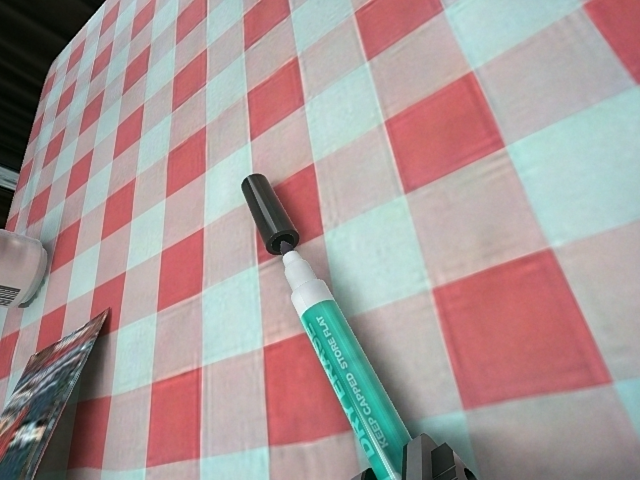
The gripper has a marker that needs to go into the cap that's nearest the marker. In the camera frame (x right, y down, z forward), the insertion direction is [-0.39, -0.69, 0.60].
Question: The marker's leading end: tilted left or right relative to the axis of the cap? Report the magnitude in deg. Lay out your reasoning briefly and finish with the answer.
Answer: Leading end at x=282, y=241
50 mm back along its center line: x=335, y=343
If it were straight, that would be at x=331, y=341
The difference has a component of 2.7 px right
At about 2.84 px/mm, that's 2.7 / 2.84 = 1.0 mm
Its back end leans asin(1.0 / 50) = 1° that way, so its leading end points left
=> Left, 1 deg
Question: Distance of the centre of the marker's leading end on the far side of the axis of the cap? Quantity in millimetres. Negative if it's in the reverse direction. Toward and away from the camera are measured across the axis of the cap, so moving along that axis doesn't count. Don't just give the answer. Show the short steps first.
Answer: Leading end at x=282, y=241, cap at x=283, y=243
Gap along the axis ≈ 7.2 mm
Pushed straight in, it lands at x=277, y=230
Its miss has a component of 14.3 px closer to the camera
Scale that way ≈ 1.46 px/mm
Offset = 14.3 / 1.46 = 9.8 mm
=> -9.8
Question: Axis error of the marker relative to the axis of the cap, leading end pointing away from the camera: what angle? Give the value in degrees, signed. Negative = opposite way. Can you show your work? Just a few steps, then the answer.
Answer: Leading end at x=282, y=241
50 mm back along its center line: x=335, y=343
If it were straight, that would be at x=331, y=341
The difference has a component of 4.3 px farther from the camera
At about 1.18 px/mm, that's 4.3 / 1.18 = 3.6 mm
Its back end leans asin(3.6 / 50) = 4° that way, so its leading end points closer to the camera
=> -4
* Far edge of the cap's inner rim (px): x=286, y=249
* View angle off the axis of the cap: 51 deg
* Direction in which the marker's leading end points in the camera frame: [-0.43, -0.72, 0.54]
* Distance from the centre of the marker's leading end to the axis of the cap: 9.8 mm
